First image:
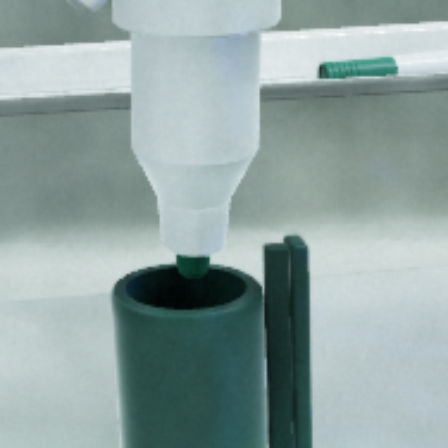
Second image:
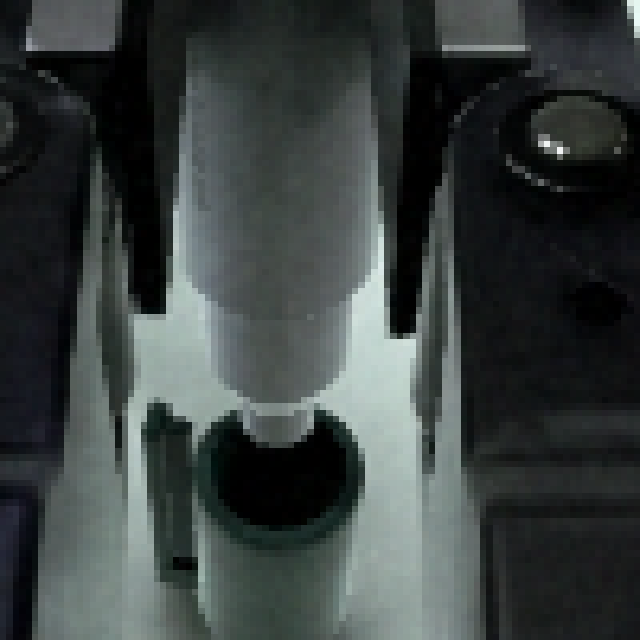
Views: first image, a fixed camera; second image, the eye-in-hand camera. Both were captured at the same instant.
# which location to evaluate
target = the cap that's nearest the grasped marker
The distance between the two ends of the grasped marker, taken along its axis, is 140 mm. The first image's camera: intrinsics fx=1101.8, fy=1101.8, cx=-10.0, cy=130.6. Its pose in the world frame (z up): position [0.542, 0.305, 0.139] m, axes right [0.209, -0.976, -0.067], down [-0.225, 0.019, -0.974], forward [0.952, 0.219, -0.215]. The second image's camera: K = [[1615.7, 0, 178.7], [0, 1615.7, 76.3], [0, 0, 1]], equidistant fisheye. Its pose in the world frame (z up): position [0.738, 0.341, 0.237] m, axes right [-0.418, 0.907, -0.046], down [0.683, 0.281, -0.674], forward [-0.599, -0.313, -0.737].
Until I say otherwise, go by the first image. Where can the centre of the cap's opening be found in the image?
(185, 287)
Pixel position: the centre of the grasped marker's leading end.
(193, 276)
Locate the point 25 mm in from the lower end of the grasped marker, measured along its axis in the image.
(194, 65)
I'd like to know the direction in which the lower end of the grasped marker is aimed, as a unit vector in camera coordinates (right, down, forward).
[0.05, 0.95, 0.30]
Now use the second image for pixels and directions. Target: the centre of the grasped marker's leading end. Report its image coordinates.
(277, 441)
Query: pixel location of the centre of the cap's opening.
(278, 468)
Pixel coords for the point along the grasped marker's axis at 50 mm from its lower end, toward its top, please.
(277, 73)
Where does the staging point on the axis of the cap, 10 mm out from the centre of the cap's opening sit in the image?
(279, 419)
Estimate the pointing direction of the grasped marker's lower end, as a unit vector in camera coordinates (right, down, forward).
[0.04, 0.74, 0.67]
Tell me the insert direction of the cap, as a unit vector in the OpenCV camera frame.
[0.05, 0.67, 0.74]
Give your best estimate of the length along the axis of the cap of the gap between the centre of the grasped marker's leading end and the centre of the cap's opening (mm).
2.0 mm
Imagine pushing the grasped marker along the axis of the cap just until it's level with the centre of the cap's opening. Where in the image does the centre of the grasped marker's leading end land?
(277, 451)
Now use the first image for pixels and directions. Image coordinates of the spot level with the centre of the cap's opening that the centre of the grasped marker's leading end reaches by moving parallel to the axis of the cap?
(193, 293)
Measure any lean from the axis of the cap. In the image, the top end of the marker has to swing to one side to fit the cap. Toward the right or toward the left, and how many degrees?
Toward the left, 2°
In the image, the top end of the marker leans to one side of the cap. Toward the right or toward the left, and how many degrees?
Toward the right, 2°
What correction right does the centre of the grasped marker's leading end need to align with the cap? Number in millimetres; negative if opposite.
-0.9
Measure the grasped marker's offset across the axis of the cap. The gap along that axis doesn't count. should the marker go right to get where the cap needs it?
no
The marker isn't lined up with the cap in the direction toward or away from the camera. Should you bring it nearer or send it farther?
Farther
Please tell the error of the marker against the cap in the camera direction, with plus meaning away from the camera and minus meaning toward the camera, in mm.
-1.8 mm
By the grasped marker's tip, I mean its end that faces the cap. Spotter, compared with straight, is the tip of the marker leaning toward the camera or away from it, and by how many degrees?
Away from the camera, 5°
